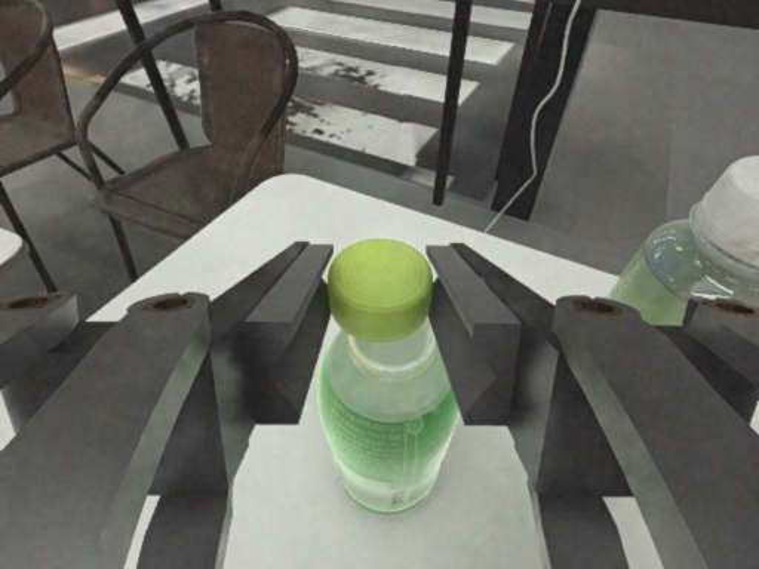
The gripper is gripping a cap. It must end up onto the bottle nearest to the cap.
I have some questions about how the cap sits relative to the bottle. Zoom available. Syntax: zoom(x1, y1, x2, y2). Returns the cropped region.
zoom(300, 210, 470, 380)
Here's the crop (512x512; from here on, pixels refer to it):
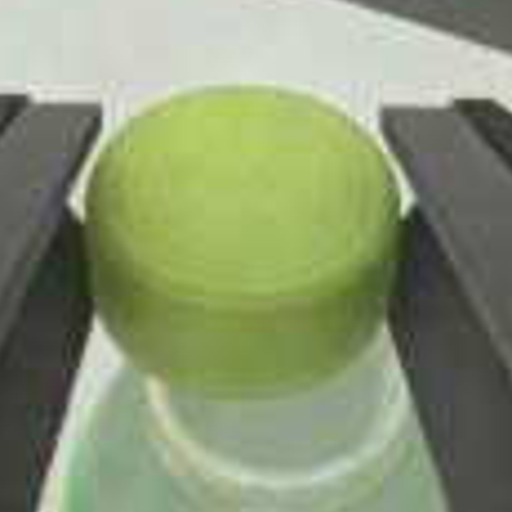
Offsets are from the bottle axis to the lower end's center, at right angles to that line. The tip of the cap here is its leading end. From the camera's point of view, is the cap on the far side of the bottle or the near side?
The near side
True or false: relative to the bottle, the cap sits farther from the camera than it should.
False
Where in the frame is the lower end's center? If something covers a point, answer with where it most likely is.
(241, 274)
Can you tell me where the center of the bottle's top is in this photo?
(280, 310)
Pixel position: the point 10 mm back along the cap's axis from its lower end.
(242, 205)
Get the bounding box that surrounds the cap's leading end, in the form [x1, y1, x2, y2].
[91, 168, 393, 401]
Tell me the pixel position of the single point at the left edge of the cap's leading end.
(91, 270)
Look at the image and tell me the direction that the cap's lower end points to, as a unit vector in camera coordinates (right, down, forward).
[0.00, 0.68, 0.73]
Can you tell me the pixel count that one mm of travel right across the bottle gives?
9.2
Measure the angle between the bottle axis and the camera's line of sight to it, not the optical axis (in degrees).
37.0 degrees
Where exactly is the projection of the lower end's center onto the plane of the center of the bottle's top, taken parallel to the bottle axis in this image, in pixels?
(241, 326)
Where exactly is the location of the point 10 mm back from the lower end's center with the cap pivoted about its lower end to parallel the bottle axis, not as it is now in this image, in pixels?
(241, 207)
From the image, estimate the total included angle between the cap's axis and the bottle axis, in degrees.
1.6 degrees
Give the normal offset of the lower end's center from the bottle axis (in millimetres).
5 mm
